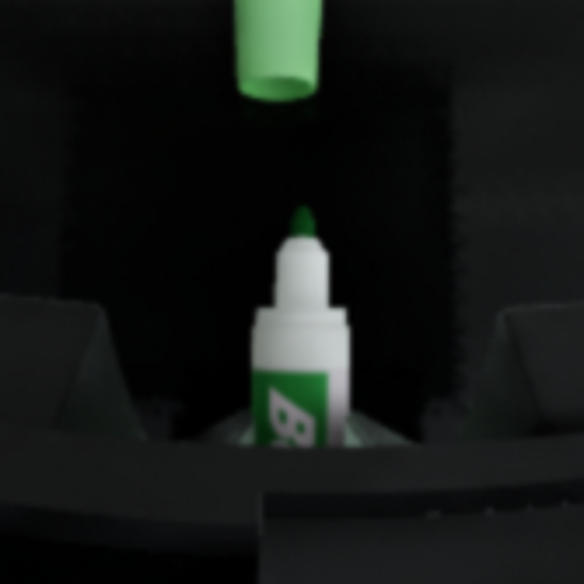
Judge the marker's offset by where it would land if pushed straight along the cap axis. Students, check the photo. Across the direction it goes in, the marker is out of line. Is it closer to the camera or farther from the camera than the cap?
Closer

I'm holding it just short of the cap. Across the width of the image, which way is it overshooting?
To the right.

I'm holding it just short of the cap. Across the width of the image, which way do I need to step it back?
To the left.
